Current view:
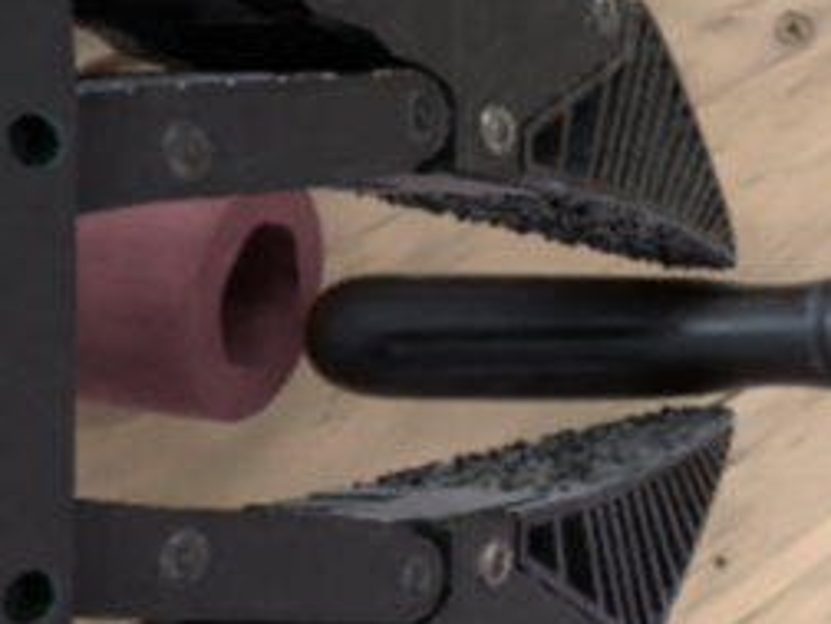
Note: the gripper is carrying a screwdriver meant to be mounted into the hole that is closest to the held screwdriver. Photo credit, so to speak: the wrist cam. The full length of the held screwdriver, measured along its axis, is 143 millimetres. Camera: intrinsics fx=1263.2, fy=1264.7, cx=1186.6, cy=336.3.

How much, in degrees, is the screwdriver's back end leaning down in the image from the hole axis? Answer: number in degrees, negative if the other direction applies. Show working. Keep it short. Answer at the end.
Leading end at [309, 334]
50 mm back along its center line: [664, 335]
If it were straight, that would be at [661, 388]
The difference has a component of 53.6 px up in the image
At about 6.4 px/mm, that's 53.6 / 6.4 = 8.4 mm
Its back end leans asin(8.4 / 50) = 10° that way, so its leading end points down in the image
Answer: -10

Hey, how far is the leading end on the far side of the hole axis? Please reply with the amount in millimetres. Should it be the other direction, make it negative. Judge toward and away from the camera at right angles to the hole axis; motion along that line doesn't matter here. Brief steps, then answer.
Leading end at [309, 334], hole at [261, 297]
Gap along the axis ≈ 2.8 mm
Pushed straight in, it lands at [288, 331]
Its miss has a component of 33.3 px away from the camera
Scale that way ≈ 3.32 px/mm
Offset = 33.3 / 3.32 = 10.0 mm
Answer: 10.0

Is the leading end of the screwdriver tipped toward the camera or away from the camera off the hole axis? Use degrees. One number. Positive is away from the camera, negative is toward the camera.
3
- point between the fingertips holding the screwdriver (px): [696, 337]
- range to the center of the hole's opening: 22.2 cm
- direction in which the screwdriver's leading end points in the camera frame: [-0.98, 0.00, -0.18]
